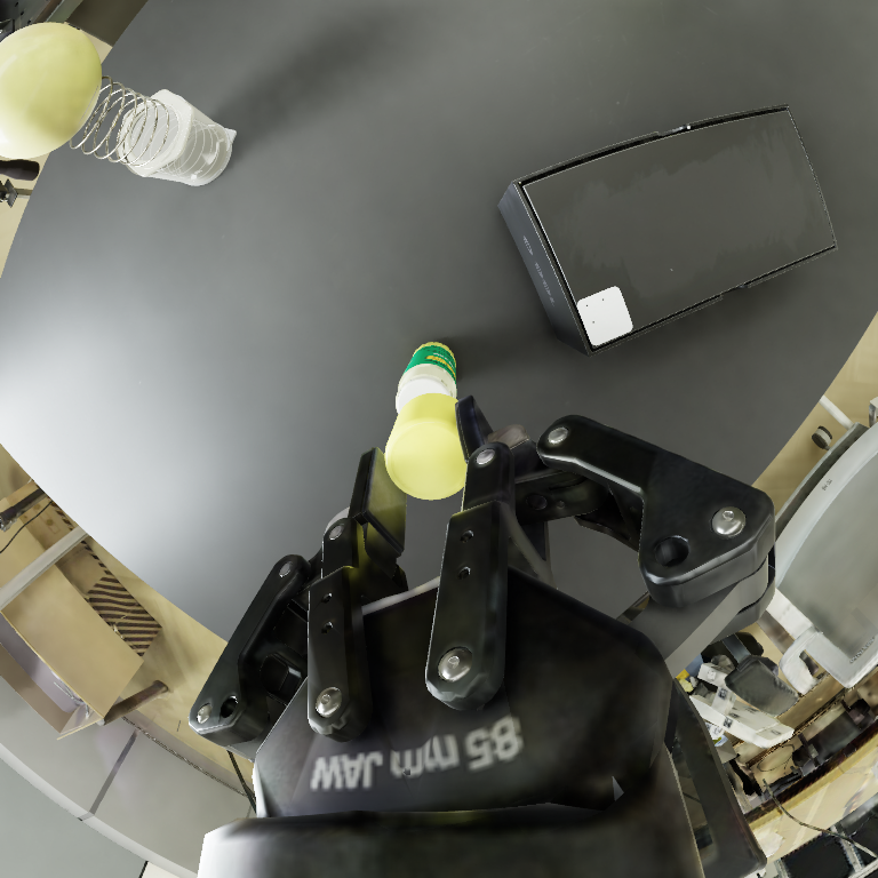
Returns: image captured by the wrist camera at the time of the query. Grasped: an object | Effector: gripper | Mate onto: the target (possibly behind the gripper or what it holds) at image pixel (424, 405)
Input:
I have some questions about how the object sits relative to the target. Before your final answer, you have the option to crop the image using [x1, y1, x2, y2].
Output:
[370, 340, 520, 490]
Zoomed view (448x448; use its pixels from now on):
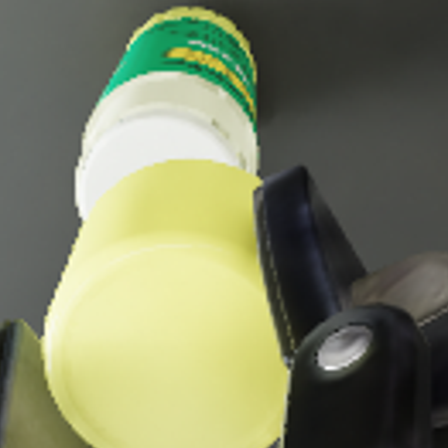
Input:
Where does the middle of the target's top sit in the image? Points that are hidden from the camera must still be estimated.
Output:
(160, 196)
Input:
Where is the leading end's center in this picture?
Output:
(192, 269)
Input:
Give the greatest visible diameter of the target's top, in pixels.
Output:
164
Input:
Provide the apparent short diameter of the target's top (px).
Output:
156
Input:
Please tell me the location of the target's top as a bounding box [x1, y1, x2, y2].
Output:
[79, 117, 242, 273]
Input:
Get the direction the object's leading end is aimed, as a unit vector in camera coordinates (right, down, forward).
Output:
[0.05, -0.38, 0.92]
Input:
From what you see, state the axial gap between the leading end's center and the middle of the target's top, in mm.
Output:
28.3
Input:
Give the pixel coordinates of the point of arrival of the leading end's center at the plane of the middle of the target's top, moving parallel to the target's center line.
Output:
(198, 210)
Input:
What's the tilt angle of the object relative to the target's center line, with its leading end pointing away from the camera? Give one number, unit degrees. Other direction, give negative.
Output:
-3
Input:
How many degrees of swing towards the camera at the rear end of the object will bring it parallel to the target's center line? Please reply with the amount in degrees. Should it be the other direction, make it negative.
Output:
3
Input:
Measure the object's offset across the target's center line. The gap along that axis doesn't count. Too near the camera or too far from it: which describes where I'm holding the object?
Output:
Too far from it.
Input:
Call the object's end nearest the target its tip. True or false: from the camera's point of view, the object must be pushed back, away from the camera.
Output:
False
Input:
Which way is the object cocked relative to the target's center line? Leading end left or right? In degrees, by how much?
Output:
1 degree right
